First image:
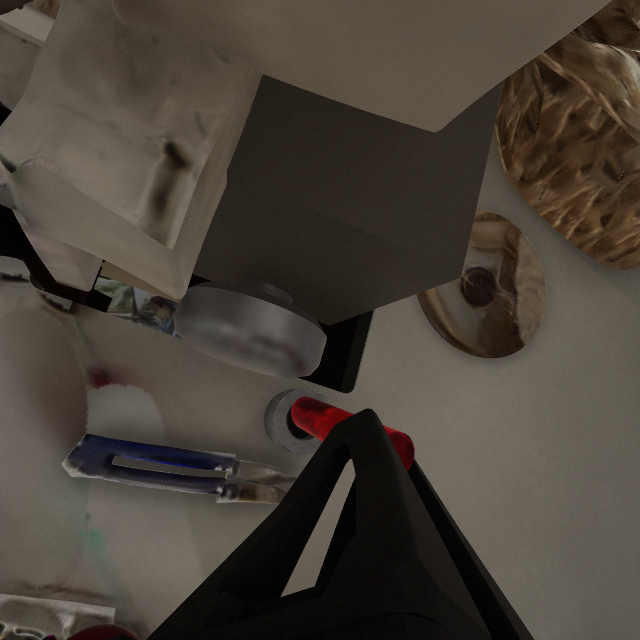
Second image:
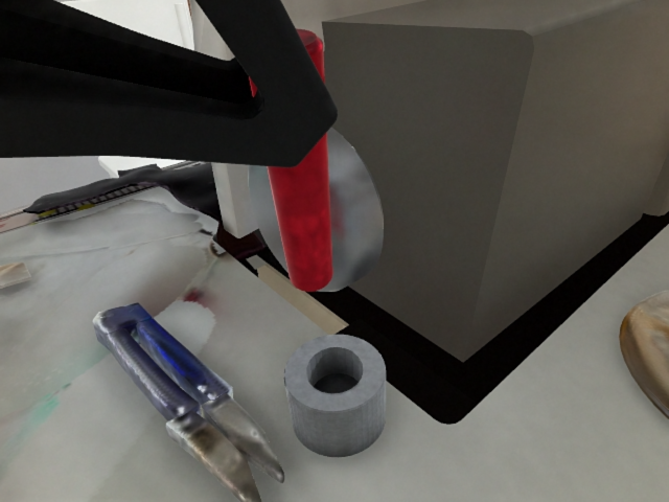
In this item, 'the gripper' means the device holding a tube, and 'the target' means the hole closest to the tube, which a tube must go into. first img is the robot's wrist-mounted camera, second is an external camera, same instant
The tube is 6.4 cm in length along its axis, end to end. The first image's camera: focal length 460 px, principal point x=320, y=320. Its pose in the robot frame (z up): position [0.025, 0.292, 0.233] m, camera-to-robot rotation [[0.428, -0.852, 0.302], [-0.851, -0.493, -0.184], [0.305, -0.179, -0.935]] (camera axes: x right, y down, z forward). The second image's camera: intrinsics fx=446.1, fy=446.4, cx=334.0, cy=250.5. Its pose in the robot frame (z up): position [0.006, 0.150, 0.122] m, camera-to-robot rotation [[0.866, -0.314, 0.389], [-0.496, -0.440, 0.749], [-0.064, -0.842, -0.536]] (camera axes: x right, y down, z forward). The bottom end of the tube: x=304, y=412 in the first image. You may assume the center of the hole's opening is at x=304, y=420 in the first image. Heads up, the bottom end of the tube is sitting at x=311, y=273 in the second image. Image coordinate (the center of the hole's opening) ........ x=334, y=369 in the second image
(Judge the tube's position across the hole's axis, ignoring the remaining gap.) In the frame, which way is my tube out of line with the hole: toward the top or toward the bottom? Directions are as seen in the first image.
top
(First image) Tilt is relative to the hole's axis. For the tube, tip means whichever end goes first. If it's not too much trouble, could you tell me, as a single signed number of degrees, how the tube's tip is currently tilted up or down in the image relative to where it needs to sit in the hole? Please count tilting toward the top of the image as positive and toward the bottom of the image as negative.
+9°
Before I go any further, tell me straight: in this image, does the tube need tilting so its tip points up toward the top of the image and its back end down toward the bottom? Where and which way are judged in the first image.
No
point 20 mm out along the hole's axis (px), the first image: x=317, y=421
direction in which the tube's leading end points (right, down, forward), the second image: [0.05, 0.72, 0.69]
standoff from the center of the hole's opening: 29.9 mm
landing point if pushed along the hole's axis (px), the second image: x=319, y=350
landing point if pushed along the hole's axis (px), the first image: x=287, y=411
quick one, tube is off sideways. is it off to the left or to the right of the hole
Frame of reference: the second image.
to the left
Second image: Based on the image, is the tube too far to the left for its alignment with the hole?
Yes
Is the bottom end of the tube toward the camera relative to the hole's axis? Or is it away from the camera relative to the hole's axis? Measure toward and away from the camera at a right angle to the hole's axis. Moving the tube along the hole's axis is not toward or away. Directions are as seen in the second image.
away
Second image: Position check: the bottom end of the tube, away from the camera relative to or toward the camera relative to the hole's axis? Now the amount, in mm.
8.4 mm away
